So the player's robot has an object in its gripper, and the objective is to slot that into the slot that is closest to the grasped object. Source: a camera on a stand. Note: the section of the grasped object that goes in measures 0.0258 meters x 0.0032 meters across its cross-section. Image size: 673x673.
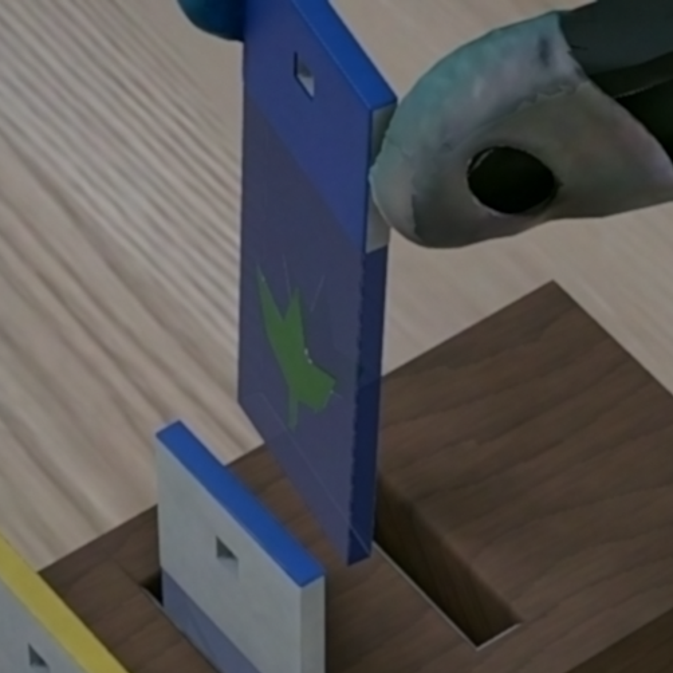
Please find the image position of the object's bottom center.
[303, 479]

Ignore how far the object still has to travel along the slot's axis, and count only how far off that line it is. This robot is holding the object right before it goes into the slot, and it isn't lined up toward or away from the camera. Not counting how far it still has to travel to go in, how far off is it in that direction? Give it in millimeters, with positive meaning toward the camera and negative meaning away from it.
-7.4 mm

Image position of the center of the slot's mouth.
[418, 551]

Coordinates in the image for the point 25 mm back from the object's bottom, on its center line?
[308, 337]

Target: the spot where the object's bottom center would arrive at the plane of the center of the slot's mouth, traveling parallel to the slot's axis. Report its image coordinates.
[303, 498]

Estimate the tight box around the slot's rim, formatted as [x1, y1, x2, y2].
[317, 457, 523, 647]

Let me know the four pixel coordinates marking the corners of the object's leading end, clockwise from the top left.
[235, 402], [261, 391], [372, 557], [347, 568]

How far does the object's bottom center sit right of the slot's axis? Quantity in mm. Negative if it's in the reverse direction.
-12.8

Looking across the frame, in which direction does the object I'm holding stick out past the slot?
To the left.

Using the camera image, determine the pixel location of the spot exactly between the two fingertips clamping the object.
[242, 146]

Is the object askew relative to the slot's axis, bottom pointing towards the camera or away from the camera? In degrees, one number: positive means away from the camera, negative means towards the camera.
3

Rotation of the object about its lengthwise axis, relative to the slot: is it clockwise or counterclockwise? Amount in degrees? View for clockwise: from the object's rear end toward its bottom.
8 degrees clockwise

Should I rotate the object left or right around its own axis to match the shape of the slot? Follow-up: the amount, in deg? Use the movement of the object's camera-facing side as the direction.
8 degrees right

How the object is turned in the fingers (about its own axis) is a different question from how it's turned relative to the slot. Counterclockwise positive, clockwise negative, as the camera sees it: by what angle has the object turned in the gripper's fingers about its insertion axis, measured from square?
-7°

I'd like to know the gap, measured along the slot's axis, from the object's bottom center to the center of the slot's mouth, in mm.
3.3

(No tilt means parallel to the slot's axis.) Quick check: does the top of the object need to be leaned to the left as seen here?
Yes.

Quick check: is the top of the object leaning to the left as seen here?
No.
